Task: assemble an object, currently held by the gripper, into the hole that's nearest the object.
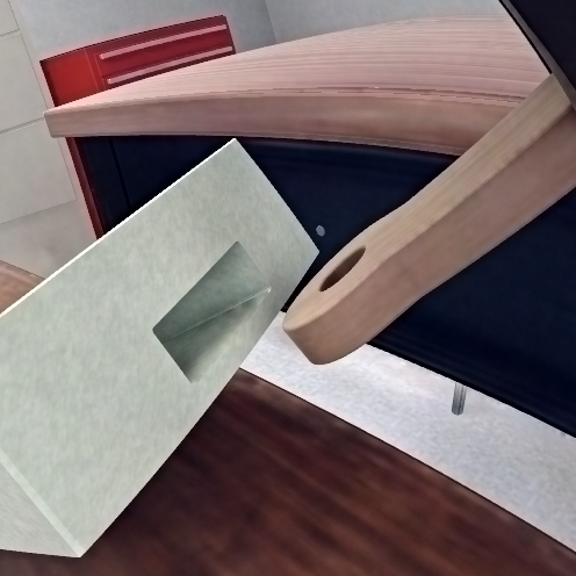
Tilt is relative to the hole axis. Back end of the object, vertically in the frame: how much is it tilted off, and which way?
8°, up

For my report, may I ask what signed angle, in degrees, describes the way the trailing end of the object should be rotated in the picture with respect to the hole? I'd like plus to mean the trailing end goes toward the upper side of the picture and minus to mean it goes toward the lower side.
-8°

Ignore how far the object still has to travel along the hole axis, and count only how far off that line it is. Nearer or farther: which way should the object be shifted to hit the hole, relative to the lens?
Nearer

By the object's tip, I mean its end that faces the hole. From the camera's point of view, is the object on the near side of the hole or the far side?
The far side.

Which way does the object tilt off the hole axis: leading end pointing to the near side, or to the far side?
Far side

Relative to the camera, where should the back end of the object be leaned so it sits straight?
Away from the camera
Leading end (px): (301, 325)
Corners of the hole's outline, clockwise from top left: (237, 239), (272, 288), (193, 387), (150, 329)
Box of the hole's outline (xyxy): [150, 239, 272, 387]
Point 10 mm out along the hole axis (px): (265, 282)
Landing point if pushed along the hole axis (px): (276, 336)
